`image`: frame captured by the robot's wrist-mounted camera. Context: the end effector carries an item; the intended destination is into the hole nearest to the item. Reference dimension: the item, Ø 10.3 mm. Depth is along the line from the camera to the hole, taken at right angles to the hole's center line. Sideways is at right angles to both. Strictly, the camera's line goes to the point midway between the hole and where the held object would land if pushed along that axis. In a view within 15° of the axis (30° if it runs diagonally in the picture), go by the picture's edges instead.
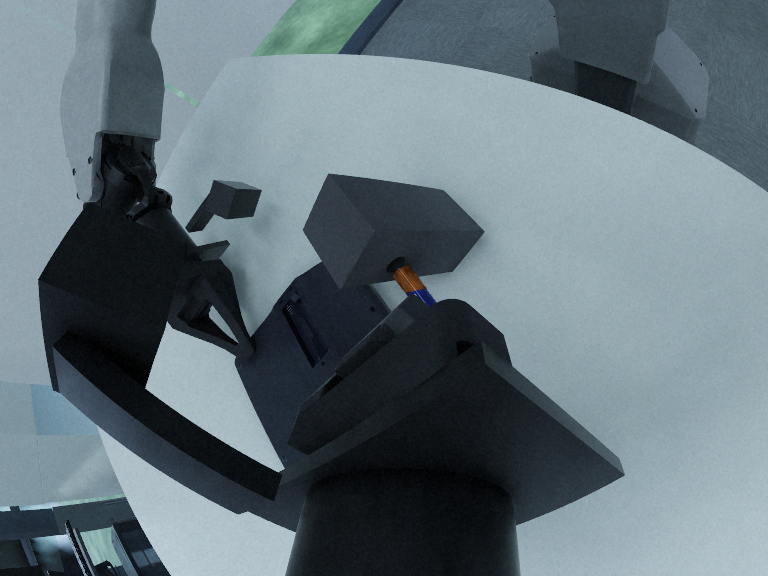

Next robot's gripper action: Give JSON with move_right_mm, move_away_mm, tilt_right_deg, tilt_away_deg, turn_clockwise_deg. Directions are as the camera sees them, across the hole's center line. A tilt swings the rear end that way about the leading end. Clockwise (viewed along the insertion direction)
{"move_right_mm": -0.1, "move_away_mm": -5.3, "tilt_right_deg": 0, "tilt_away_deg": -10, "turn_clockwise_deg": 0}
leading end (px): (399, 268)
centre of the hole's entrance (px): (395, 264)
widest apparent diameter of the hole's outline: 23 px
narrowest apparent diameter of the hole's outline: 10 px
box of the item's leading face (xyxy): [391, 262, 407, 275]
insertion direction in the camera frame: [-0.53, -0.74, 0.42]

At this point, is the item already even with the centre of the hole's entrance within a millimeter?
yes
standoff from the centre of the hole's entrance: 0.5 mm
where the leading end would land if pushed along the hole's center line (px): (398, 268)
